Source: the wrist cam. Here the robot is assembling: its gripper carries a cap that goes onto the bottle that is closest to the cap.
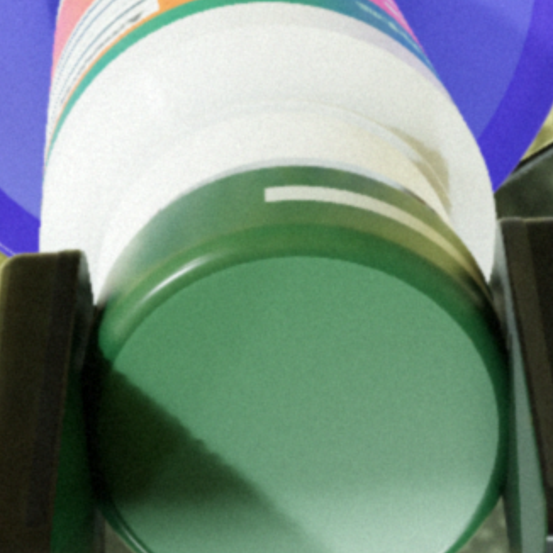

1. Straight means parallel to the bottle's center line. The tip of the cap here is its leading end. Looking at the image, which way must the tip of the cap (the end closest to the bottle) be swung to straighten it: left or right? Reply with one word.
left

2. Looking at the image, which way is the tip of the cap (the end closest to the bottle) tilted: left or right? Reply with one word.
right

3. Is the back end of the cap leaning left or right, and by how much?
Left, 5°

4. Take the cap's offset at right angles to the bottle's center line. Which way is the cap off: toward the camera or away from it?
Toward the camera, 2 mm.
